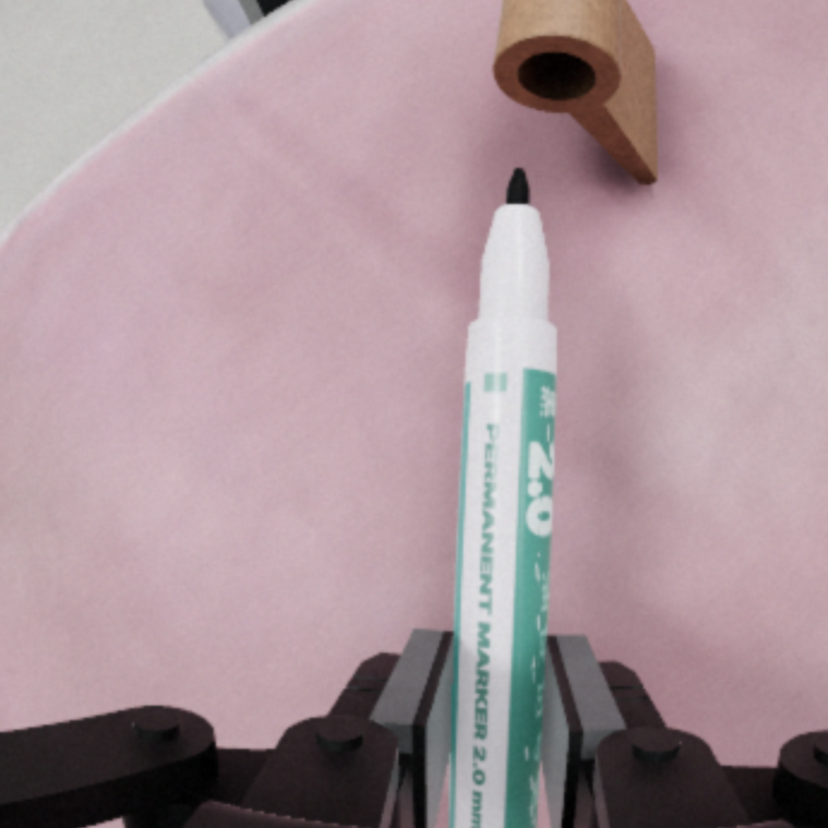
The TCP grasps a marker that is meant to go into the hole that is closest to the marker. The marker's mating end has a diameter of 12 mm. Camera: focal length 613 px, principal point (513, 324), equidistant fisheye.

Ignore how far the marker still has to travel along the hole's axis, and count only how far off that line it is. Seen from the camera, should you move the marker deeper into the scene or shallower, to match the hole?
Shallower
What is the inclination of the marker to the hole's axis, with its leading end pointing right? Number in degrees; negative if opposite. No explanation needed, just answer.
-3
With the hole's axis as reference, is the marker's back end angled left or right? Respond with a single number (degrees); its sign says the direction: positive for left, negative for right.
-3
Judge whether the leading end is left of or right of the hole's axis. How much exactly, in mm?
6 mm left
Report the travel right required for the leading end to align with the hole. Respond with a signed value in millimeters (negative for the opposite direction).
+6
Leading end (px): (519, 170)
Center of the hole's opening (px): (556, 77)
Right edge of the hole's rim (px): (595, 81)
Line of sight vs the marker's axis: 60°
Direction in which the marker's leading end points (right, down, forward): [0.04, -0.96, 0.26]
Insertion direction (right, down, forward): [0.09, -0.96, 0.26]
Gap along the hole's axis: 22 mm
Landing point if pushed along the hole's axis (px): (528, 81)
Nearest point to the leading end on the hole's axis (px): (549, 167)
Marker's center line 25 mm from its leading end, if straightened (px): (506, 294)
